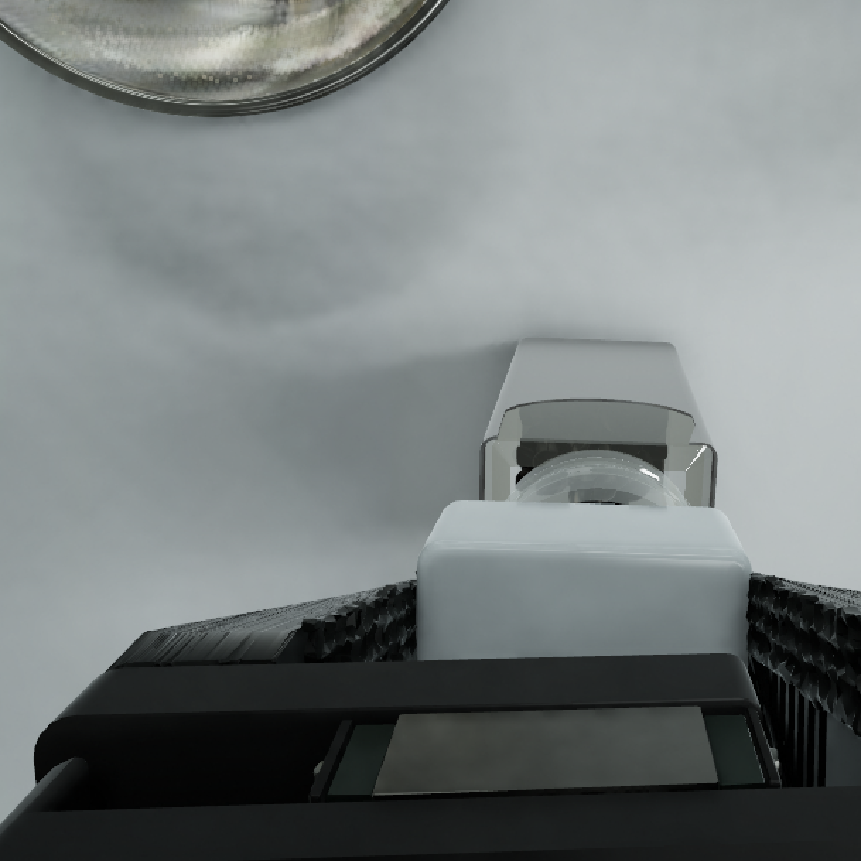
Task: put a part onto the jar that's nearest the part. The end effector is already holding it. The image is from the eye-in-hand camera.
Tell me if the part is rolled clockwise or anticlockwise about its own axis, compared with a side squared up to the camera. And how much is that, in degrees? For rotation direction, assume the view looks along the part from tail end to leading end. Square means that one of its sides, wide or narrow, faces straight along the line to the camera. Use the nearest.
clockwise, 1°
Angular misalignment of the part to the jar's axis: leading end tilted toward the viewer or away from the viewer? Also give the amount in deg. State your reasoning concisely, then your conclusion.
If it were straight, the part would be seen about 34° from end-on
It's seen about 26° from end-on
Its tail end leans 34 - 26 = 8° toward the viewer, so its leading end points away from the viewer
So: away, 8°
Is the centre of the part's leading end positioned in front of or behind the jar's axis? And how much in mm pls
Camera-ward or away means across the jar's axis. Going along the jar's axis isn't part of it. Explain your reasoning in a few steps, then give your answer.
Leading end at (581,645), jar at (595,595)
Gap along the axis ≈ 17.3 mm
Pushed straight on, it lands at (582,598)
Its miss has a component of 3.0 px away from the viewer
Scale that way ≈ 4.03 px/mm
Offset = 3.0 / 4.03 = 0.7 mm
So: behind, 0.7 mm
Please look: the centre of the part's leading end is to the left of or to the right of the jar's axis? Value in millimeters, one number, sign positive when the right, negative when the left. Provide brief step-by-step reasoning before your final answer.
Leading end at (581,645), jar at (595,595)
Gap along the axis ≈ 17.3 mm
Pushed straight on, it lands at (582,598)
Its miss has a component of 12.9 px to the left
Scale that way ≈ 4.4 px/mm
Offset = 12.9 / 4.4 = 2.9 mm
So: -2.9
